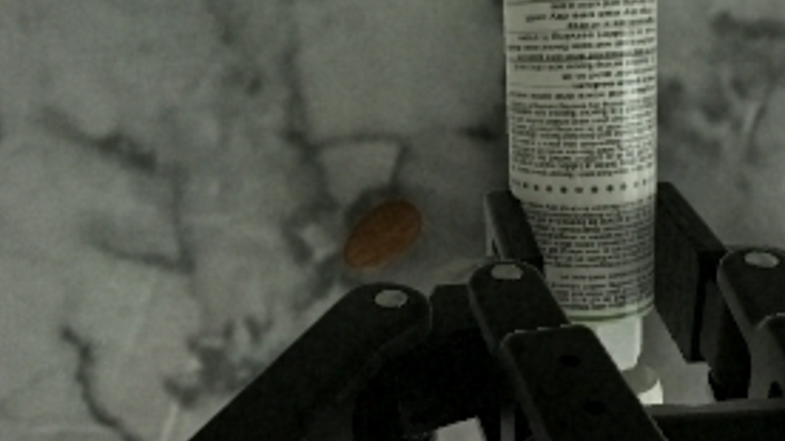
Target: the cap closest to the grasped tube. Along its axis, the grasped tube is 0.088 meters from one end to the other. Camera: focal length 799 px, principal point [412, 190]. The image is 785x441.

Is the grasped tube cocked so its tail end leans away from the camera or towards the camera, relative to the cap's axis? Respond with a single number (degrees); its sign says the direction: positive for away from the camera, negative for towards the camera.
-8
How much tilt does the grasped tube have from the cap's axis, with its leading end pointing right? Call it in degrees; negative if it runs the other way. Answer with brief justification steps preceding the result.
Leading end at [584, 352]
50 mm back along its center line: [581, 120]
If it were straight, that would be at [555, 119]
The difference has a component of 24.8 px right
At about 4.98 px/mm, that's 24.8 / 4.98 = 5.0 mm
Its tail end leans asin(5.0 / 50) = 6° that way, so its leading end points left
=> -6
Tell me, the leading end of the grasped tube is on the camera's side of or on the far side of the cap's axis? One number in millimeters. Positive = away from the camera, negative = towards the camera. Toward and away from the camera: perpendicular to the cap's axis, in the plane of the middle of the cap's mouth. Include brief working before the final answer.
Leading end at [584, 352], cap at [590, 380]
Gap along the axis ≈ 6.3 mm
Pushed straight in, it lands at [588, 380]
Its miss has a component of 0.3 px towards the camera
Scale that way ≈ 1.53 px/mm
Offset = 0.3 / 1.53 = 0.2 mm
=> -0.2
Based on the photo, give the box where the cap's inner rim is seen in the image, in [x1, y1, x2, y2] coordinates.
[532, 362, 649, 401]
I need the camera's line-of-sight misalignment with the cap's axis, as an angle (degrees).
71
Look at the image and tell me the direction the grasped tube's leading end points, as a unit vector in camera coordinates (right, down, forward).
[0.06, 0.97, 0.22]
